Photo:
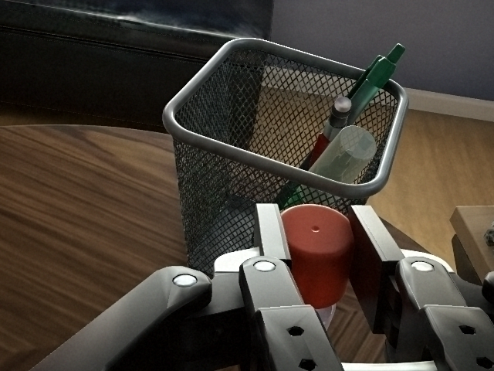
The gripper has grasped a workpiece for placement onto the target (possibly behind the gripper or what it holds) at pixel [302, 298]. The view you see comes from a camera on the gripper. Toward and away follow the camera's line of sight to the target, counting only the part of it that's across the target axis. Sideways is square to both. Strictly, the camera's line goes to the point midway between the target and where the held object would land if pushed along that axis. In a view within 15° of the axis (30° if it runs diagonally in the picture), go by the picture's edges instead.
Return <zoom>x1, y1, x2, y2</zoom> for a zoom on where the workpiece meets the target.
<zoom>210, 170, 390, 350</zoom>
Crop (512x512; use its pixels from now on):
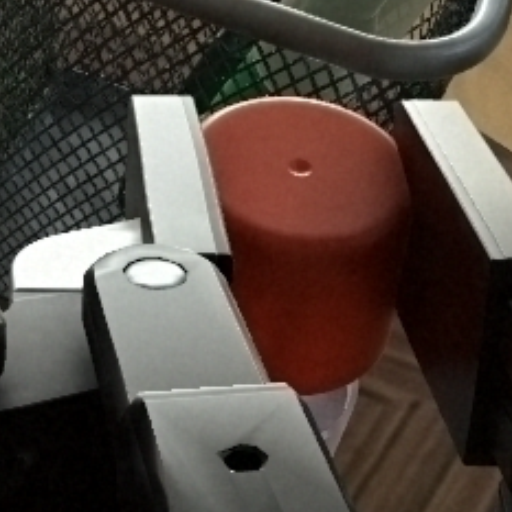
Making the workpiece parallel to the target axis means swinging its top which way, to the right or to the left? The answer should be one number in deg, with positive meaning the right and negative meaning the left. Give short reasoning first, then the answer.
Leading end at [275, 308]
20 mm back along its center line: [298, 177]
If it were straight, that would be at [316, 192]
The difference has a component of 22.4 px to the left
At about 9.53 px/mm, that's 22.4 / 9.53 = 2.4 mm
Its top leans asin(2.4 / 20) = 7° that way, so its leading end points to the right
Answer: 7
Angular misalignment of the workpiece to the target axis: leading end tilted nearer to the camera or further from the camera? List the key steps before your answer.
If it were straight, the workpiece would be seen about 40° from end-on
It's seen about 44° from end-on
Its top leans 44 - 40 = 4° further from the camera, so its leading end points nearer to the camera
Answer: nearer
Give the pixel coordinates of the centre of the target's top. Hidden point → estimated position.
[263, 365]
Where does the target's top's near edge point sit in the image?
[235, 442]
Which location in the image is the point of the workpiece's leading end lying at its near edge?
[245, 391]
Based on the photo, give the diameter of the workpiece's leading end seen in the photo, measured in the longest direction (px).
231
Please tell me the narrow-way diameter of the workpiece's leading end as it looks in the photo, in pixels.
165
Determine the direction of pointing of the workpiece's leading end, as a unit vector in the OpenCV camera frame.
[-0.05, 0.80, 0.60]
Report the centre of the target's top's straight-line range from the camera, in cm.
19.0 cm
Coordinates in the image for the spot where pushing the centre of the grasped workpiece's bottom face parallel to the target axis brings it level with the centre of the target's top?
[256, 364]
